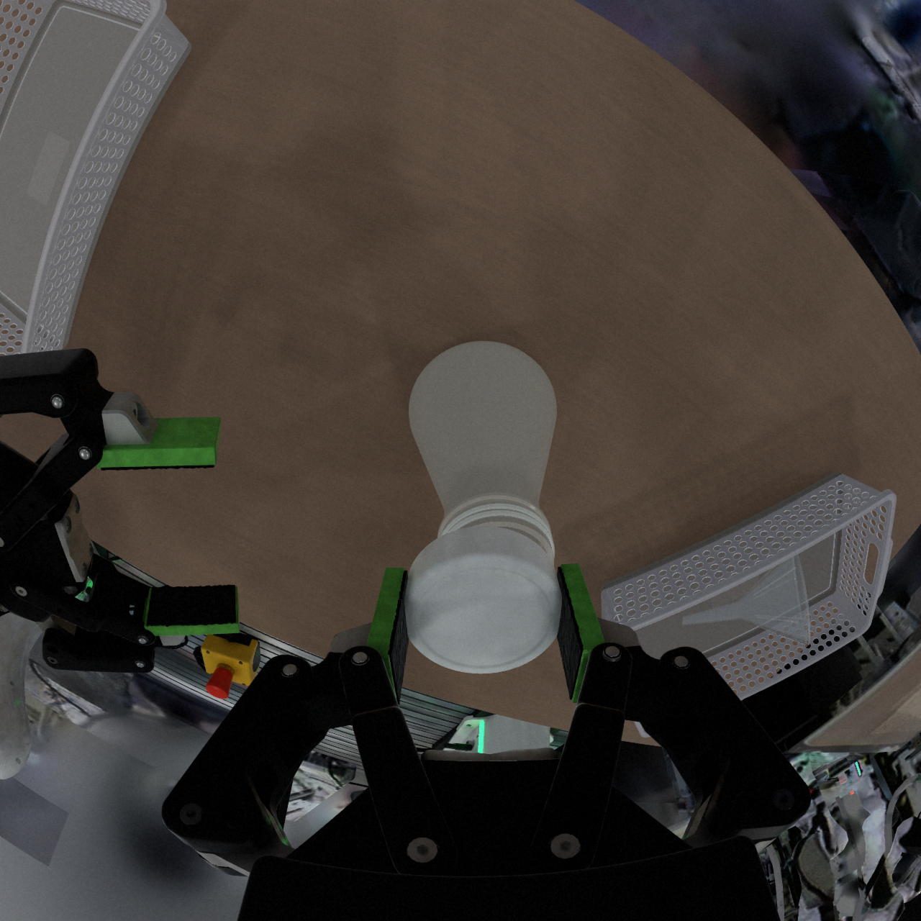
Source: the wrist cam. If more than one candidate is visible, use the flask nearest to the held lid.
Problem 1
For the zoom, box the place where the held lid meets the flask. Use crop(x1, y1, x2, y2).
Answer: crop(380, 470, 670, 760)
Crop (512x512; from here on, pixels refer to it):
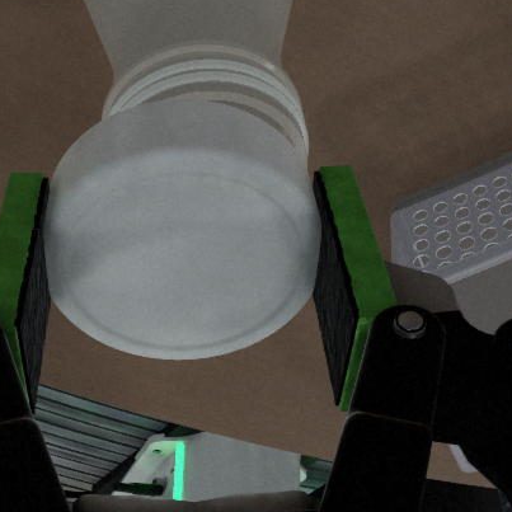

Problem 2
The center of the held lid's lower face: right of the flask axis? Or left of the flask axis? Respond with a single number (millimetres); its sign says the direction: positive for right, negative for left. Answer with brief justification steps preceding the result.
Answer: Leading end at (180, 209), flask at (207, 173)
Gap along the axis ≈ 14.5 mm
Pushed straight on, it lands at (178, 163)
Its miss has a component of 28.4 px left
Scale that way ≈ 4.54 px/mm
Offset = 28.4 / 4.54 = 6.3 mm
Answer: -6.3

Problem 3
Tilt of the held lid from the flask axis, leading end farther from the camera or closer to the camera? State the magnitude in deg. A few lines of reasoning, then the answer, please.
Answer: If it were straight, the held lid would be seen about 45° from end-on
It's seen about 38° from end-on
Its back end leans 45 - 38 = 7° closer to the camera, so its leading end points farther from the camera
Answer: 7° farther

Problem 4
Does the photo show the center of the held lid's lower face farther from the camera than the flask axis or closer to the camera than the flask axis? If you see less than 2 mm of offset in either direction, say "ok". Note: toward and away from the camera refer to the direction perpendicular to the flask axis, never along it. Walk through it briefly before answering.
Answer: Leading end at (180, 209), flask at (207, 173)
Gap along the axis ≈ 14.5 mm
Pushed straight on, it lands at (178, 163)
Its miss has a component of 12.2 px closer to the camera
Scale that way ≈ 3.36 px/mm
Offset = 12.2 / 3.36 = 3.6 mm
Answer: closer

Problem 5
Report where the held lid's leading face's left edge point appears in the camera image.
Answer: (49, 216)

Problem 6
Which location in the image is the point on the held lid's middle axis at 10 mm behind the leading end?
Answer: (181, 240)

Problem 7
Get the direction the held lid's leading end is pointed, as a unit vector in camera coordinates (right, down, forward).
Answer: [0.01, -0.38, 0.92]

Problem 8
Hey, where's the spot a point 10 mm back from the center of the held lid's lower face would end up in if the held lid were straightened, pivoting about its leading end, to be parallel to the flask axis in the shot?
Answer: (181, 244)

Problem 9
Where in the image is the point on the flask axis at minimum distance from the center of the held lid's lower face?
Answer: (211, 219)
